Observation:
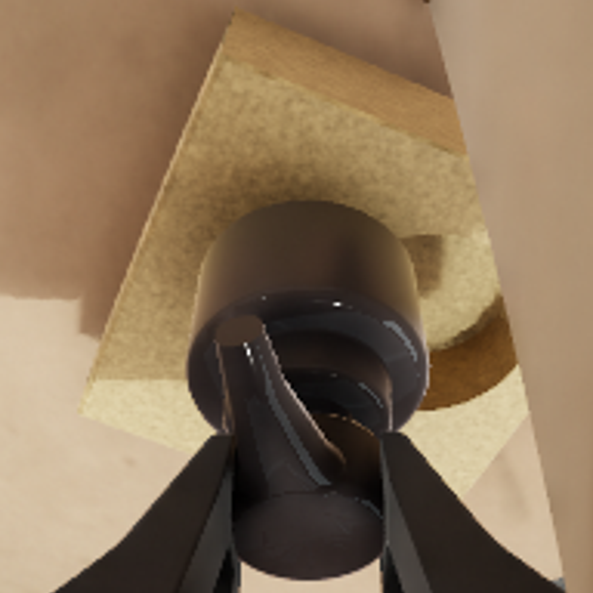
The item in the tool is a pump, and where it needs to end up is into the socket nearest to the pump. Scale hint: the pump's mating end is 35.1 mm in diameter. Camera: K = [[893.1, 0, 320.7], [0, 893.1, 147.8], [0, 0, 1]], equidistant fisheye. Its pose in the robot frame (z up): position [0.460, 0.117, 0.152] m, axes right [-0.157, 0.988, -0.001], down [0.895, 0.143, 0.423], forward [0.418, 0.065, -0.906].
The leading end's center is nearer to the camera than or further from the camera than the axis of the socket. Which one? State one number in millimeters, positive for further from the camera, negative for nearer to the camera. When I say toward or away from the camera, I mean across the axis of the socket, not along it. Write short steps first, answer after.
Leading end at x=307, y=291, socket at x=426, y=329
Gap along the axis ≈ 6.4 mm
Pushed straight in, it lands at x=307, y=269
Its miss has a component of 68.6 px nearer to the camera
Scale that way ≈ 4.75 px/mm
Offset = 68.6 / 4.75 = 14.4 mm
Answer: -14.4
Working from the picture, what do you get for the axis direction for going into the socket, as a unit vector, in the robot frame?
[0.00, 0.00, -1.00]
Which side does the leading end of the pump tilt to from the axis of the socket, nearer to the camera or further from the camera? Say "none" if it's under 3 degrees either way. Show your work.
If it were straight, the pump would be seen about 34° from end-on
It's seen about 38° from end-on
Its back end leans 38 - 34 = 4° further from the camera, so its leading end points nearer to the camera
Answer: nearer
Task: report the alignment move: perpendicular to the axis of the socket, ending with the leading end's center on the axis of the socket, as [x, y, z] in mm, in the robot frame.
[9.2, 22.6, 0.0]
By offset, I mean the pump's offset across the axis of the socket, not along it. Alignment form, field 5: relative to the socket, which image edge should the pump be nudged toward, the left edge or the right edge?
Right edge
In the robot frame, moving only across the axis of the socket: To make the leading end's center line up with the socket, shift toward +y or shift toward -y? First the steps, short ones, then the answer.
Move to the right ≈ 19.6 mm, along [-0.25, 0.97, 0.00]
Move further from the camera ≈ 14.4 mm, along [0.97, 0.25, 0.00]
y: 19.6 × 0.97 + 14.4 × 0.25 = 22.6 mm
Answer: +y
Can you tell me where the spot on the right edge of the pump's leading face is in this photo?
x=415, y=281
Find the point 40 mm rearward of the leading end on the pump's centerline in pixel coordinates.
x=308, y=482
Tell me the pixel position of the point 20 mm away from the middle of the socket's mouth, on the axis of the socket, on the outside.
x=438, y=403
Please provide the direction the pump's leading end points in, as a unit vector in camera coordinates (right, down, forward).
[-0.02, -0.49, 0.87]
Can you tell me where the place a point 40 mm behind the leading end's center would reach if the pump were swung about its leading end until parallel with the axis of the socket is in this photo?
x=302, y=467
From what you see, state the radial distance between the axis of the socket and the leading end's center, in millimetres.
24.4 mm
